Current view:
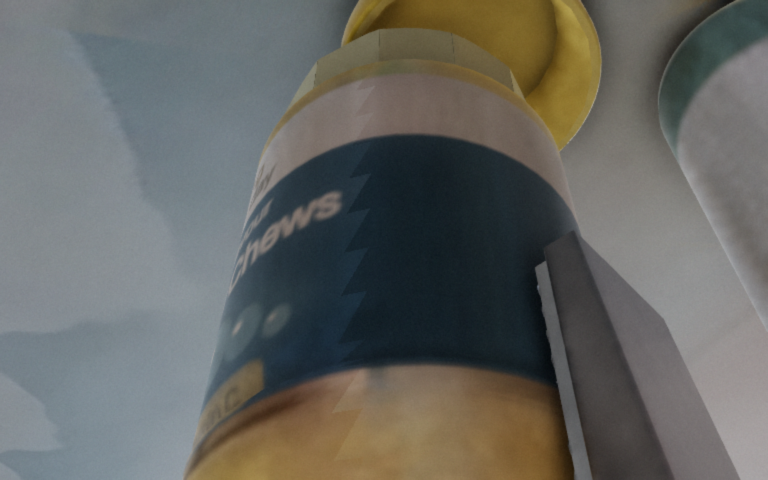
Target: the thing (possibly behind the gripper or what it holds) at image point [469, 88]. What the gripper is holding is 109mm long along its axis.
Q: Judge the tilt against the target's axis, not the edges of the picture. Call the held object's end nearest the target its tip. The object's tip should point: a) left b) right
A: a
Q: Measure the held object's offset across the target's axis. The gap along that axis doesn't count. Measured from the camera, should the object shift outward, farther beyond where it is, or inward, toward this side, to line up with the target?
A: Inward
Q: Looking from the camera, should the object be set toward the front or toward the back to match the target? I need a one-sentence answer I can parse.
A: It should be set toward the front.
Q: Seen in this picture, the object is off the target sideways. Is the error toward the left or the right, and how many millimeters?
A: Toward the left, 15 mm
